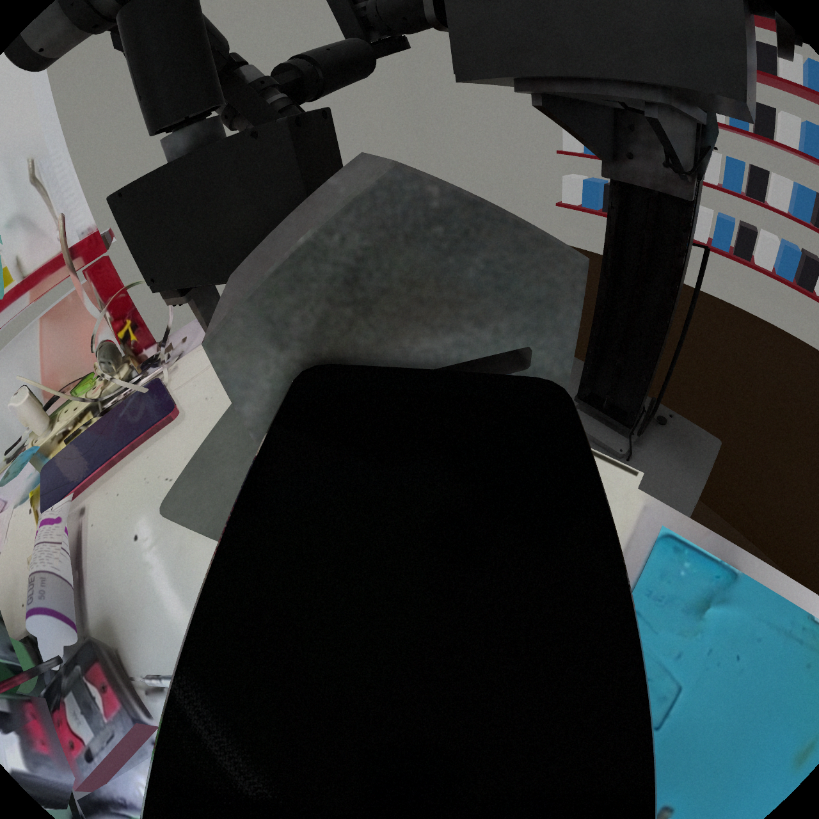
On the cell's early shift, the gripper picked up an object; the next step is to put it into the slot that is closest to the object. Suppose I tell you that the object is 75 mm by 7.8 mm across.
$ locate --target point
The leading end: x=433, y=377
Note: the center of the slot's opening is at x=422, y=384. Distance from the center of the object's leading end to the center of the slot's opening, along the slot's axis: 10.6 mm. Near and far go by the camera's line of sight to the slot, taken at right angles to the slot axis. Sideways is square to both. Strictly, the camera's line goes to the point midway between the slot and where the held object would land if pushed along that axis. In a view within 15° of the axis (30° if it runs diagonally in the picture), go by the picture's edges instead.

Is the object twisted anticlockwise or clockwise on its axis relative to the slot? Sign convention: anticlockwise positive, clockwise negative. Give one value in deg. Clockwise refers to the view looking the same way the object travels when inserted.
-8
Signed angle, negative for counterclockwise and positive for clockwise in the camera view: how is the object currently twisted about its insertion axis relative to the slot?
8°
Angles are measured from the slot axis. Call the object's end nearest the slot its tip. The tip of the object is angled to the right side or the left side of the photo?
It is angled to the right side.
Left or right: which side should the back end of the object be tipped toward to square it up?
Right
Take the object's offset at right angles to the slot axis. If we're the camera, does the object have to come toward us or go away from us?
away from us
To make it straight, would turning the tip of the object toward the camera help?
Yes
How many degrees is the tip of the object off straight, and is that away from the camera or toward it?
8°, away from the camera
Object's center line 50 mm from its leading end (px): x=424, y=543
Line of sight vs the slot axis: 42 deg
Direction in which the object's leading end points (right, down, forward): [0.08, -0.65, 0.75]
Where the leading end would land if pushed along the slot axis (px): x=422, y=356
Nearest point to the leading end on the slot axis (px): x=432, y=406
